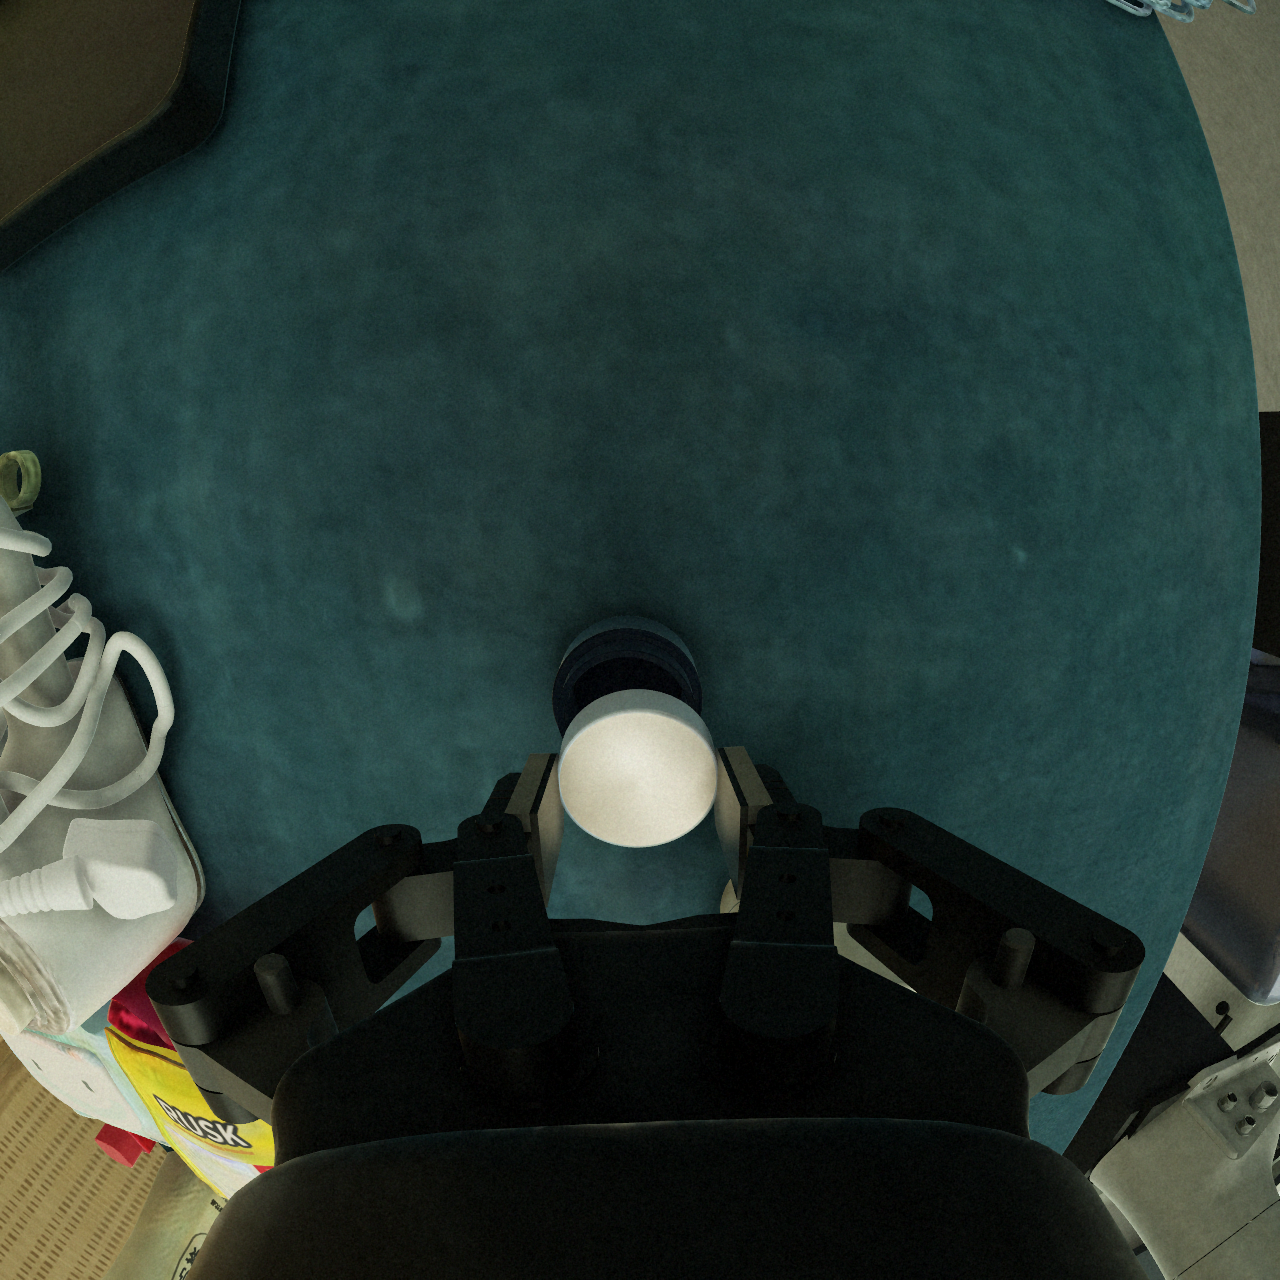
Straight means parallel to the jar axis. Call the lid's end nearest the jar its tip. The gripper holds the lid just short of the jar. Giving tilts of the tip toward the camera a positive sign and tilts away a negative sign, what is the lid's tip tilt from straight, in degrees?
+5°
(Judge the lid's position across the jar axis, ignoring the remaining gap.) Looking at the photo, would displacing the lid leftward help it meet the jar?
Yes
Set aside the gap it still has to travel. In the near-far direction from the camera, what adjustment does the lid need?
Move it nearer the camera.
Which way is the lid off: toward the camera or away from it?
Away from the camera, 10.7 mm.
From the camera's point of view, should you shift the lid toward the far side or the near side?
The near side
